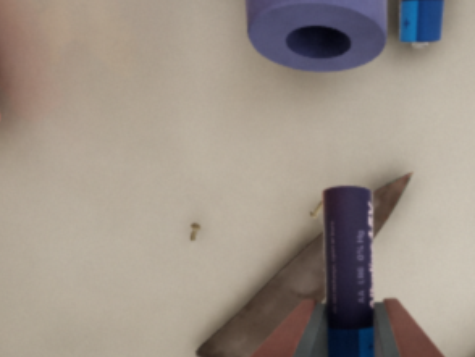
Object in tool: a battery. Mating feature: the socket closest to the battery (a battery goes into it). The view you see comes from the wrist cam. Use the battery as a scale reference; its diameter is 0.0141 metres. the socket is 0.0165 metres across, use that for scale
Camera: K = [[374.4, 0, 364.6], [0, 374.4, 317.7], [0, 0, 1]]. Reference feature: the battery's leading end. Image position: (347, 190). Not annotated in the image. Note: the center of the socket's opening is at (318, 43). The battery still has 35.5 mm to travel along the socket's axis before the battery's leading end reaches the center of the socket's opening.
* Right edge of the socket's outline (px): (351, 44)
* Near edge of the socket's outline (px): (317, 25)
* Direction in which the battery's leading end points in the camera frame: [-0.02, -0.99, -0.13]
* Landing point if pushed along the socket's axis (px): (343, 46)
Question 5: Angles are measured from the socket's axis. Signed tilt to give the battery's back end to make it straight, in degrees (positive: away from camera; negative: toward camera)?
+5°
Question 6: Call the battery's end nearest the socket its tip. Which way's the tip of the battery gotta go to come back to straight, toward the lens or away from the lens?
Toward
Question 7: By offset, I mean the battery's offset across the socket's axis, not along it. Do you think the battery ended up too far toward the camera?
No
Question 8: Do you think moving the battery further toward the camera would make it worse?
No
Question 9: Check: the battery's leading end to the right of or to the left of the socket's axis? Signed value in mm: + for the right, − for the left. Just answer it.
6
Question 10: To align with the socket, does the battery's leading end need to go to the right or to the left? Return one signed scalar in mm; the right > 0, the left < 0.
-6
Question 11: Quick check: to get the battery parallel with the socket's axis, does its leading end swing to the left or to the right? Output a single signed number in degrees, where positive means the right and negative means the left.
0
